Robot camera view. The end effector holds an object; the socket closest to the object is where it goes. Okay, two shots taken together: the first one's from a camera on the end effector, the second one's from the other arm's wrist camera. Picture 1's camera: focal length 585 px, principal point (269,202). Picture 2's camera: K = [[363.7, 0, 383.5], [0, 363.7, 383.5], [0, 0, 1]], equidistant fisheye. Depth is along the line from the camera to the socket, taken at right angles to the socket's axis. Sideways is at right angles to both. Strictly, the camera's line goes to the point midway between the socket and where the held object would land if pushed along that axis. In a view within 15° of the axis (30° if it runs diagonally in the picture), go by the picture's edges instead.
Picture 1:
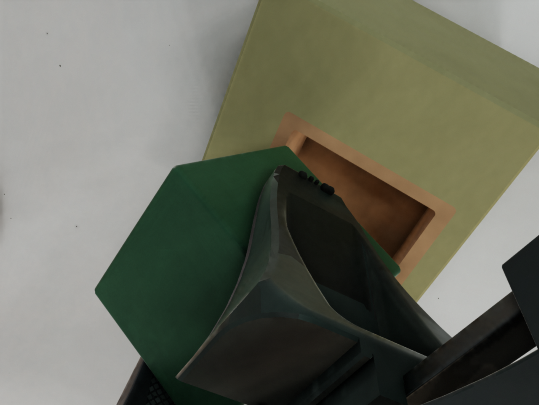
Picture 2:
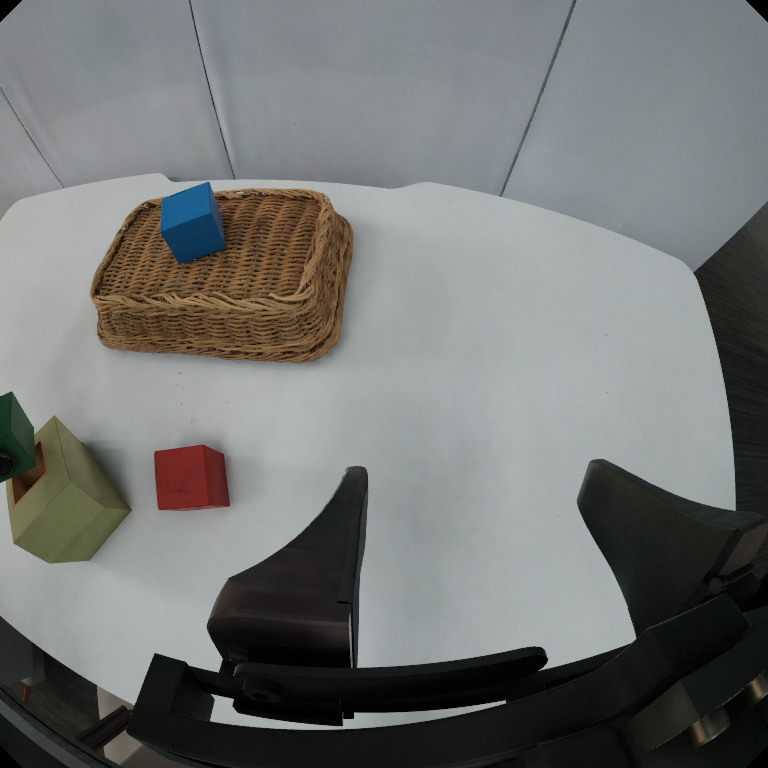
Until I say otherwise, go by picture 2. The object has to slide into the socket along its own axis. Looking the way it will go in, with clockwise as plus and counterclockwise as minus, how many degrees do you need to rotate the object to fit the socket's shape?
-9°
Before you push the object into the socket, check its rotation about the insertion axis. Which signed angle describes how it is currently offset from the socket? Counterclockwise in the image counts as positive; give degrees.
-9°
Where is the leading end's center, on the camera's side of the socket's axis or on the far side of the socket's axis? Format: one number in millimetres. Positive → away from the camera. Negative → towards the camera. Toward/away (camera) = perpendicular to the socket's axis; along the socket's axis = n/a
-0.4
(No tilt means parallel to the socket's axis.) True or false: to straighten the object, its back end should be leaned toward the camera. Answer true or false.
false
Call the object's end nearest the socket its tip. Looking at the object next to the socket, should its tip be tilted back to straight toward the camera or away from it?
Its tip should be tilted back toward the camera.
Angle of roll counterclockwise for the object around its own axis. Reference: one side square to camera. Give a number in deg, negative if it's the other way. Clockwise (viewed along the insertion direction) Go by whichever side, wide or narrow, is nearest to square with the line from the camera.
-29
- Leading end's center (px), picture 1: (294,257)
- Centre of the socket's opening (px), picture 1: (329,227)
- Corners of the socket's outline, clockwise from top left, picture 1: (293,127), (436,212), (362,316), (241,240)
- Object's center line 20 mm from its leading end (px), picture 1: (257,275)
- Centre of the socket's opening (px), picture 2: (27,471)
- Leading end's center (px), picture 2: (15,455)
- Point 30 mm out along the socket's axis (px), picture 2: (6,452)
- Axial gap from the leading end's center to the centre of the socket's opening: 20.5 mm
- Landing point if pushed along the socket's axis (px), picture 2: (29,468)
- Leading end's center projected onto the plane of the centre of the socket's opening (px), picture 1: (318,224)
